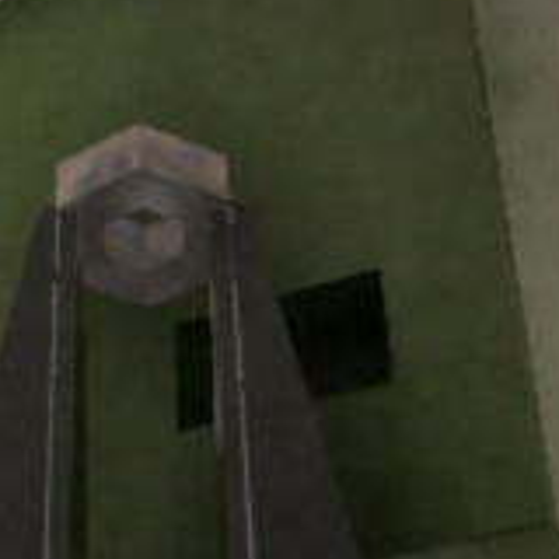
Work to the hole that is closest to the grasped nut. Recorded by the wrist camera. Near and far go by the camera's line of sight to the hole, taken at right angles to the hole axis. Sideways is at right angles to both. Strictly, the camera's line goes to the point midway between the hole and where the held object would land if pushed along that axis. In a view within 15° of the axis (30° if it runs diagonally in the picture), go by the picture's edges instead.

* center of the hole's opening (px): (277, 351)
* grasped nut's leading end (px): (189, 266)
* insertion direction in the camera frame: [0.57, 0.50, 0.66]
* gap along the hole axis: 0.97 cm
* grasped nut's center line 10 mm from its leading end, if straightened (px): (102, 205)
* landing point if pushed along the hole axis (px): (263, 318)
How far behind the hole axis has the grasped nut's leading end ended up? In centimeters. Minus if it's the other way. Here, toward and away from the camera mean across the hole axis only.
+0.25
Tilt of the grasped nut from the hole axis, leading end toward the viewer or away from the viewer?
toward
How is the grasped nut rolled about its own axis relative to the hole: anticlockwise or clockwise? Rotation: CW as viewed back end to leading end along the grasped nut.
anticlockwise
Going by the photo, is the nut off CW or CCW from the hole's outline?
It's off 10° CCW.
